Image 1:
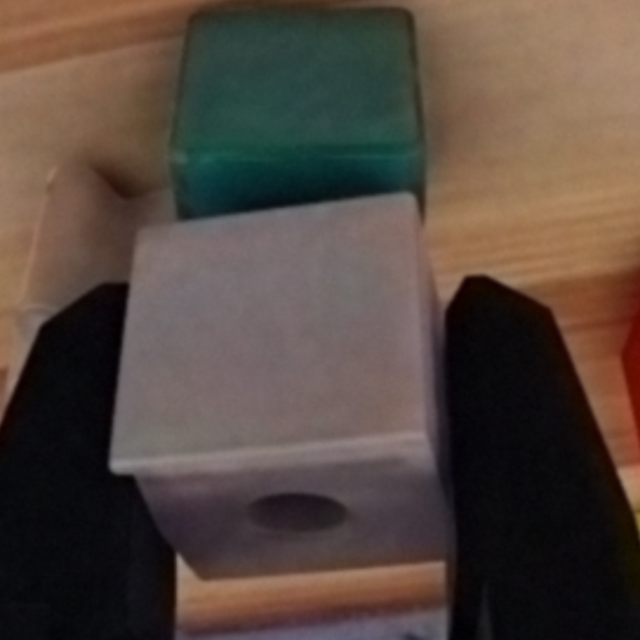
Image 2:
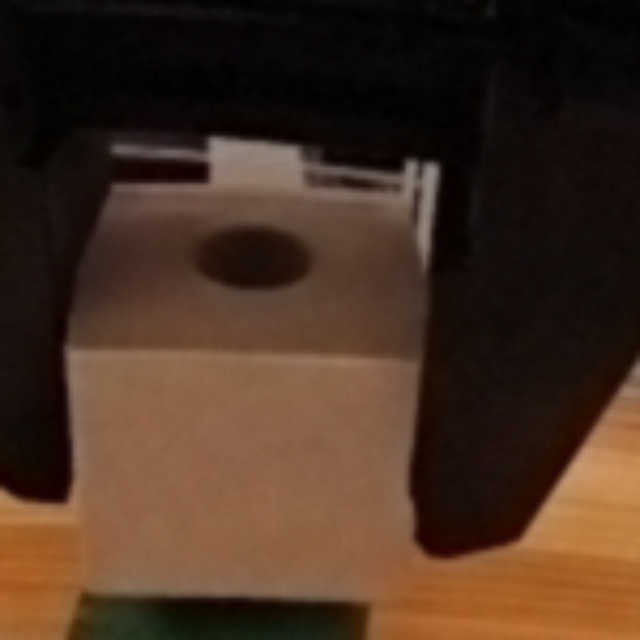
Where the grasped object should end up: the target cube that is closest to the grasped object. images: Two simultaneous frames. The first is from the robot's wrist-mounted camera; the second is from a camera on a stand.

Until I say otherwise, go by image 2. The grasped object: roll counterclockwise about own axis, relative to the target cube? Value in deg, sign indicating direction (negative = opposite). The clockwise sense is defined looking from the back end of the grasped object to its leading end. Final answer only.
10.2
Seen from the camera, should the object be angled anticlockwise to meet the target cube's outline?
No
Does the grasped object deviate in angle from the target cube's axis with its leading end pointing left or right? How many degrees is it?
1.5° right
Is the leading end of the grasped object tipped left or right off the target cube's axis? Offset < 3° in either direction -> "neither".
neither
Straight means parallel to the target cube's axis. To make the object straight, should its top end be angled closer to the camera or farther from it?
It should be angled farther from the camera.
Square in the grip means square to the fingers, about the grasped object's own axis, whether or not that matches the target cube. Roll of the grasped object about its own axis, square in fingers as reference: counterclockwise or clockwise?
counterclockwise
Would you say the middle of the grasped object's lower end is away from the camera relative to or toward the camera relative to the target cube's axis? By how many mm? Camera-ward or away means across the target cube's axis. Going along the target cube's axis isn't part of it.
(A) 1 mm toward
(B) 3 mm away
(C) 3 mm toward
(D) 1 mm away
D
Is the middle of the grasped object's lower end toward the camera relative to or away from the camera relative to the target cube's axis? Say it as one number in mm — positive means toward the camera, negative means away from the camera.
-1
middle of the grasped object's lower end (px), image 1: (301, 286)
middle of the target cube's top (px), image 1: (301, 246)
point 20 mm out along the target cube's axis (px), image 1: (300, 381)
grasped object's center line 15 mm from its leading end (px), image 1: (299, 401)
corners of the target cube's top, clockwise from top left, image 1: (164, 155), (427, 149), (419, 324), (193, 329)
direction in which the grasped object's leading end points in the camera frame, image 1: [-0.05, -0.80, 0.60]
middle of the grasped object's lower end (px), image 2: (242, 499)
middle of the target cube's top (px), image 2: (235, 558)
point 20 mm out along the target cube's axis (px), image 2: (248, 398)
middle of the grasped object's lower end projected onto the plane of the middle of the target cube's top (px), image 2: (237, 553)
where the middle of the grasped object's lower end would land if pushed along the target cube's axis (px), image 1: (301, 241)
